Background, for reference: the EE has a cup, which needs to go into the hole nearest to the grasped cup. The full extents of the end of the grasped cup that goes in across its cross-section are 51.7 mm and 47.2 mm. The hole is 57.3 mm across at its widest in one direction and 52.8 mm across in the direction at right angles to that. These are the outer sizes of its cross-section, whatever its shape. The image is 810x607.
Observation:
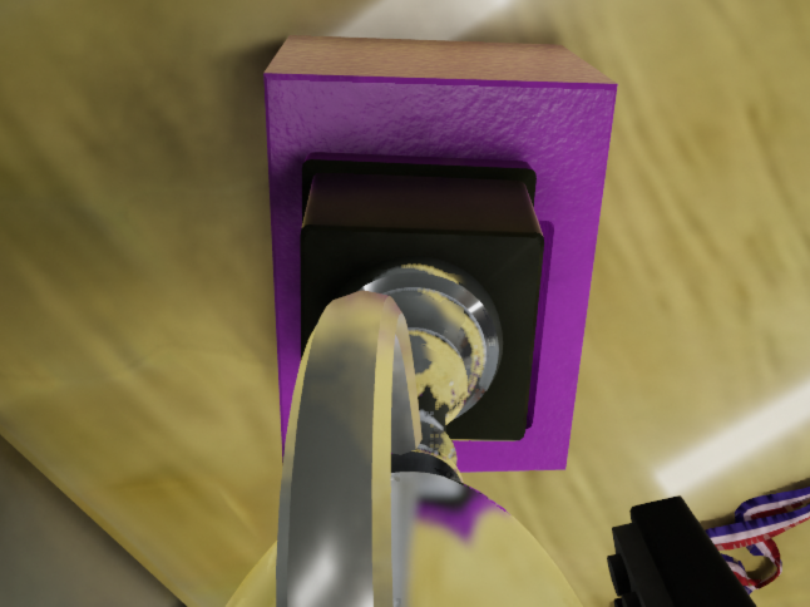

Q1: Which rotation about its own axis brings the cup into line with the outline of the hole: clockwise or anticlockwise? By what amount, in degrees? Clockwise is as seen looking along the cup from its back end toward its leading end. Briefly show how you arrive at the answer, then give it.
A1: Across its leading end, its midline runs from (306, 268) to (520, 275)
Matched to the hole, that would run from (306, 270) to (520, 273)
So it's rolled about 1° clockwise
Final answer: anticlockwise, 1°
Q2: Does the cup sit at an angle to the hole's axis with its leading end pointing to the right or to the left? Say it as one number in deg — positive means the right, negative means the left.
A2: 1
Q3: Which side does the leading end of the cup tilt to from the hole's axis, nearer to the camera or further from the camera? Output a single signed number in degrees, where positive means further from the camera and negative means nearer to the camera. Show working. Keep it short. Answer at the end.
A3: If it were straight, the cup would be seen about 26° from end-on
It's seen about 20° from end-on
Its back end leans 26 - 20 = 6° nearer to the camera, so its leading end points further from the camera
Final answer: 6
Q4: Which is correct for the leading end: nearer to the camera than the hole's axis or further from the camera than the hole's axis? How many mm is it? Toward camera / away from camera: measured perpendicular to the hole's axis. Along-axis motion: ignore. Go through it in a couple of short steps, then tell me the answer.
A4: Leading end at (414, 272), hole at (433, 332)
Gap along the axis ≈ 5.4 mm
Pushed straight in, it lands at (413, 261)
Its miss has a component of 72.4 px nearer to the camera
Scale that way ≈ 3.83 px/mm
Offset = 72.4 / 3.83 = 18.9 mm
Final answer: nearer, 18.9 mm
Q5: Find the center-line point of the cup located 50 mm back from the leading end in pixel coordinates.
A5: (421, 382)
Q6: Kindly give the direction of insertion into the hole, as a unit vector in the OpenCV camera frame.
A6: [-0.10, -0.40, 0.91]
